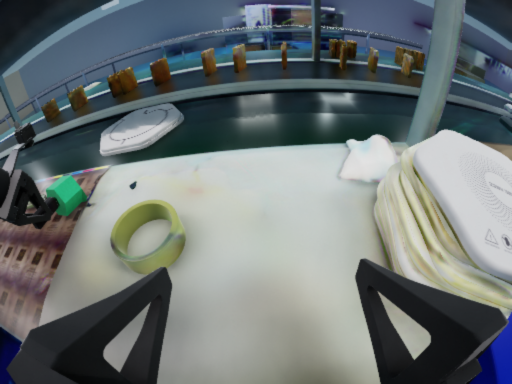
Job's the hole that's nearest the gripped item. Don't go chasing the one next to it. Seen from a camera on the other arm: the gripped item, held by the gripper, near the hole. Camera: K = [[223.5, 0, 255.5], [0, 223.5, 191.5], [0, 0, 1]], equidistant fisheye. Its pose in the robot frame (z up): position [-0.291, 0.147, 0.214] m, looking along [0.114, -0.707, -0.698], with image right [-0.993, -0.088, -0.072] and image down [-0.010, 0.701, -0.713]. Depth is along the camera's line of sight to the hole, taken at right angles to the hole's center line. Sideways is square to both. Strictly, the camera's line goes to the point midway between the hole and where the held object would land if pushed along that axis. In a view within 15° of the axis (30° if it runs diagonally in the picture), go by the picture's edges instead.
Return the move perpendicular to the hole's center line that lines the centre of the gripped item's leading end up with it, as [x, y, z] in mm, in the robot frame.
[-1.2, 0.8, -4.0]

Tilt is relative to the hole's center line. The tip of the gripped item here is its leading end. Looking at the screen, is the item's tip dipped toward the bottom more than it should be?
No

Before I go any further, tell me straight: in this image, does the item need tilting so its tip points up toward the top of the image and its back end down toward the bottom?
No

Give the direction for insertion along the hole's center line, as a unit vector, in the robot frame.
[0.00, -0.98, -0.21]

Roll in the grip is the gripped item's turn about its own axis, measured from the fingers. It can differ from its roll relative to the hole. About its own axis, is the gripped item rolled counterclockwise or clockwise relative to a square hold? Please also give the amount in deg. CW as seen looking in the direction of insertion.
Can't tell exactly from this view: somewhere between 4° clockwise and 32° counterclockwise. A closer look or another angle would help.

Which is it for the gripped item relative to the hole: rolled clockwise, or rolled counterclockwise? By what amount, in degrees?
Unclear from this view: probably between 26° clockwise and 10° counterclockwise. A closer look or another angle would help.

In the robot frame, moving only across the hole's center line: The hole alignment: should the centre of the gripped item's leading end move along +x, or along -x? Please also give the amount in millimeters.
Hard to tell from this view: probably between 4.0 mm -x and 11.0 mm +x. I'd look again from closer, or from another side.

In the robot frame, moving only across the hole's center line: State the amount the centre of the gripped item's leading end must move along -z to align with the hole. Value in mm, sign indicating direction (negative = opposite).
4.0

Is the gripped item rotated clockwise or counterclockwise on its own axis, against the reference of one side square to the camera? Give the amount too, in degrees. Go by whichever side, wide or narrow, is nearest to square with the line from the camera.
Can't tell exactly from this view: probably between 52° clockwise and 15° clockwise. A closer look or another angle would help.
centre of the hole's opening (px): (56, 202)
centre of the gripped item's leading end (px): (54, 201)
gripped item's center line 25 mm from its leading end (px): (45, 211)
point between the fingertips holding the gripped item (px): (47, 215)
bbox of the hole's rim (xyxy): [50, 197, 61, 208]
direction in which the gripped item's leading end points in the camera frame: [0.06, -0.61, 0.79]
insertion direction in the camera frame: [0.10, -0.54, 0.84]
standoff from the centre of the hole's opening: 1.2 mm
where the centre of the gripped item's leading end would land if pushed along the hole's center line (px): (54, 200)
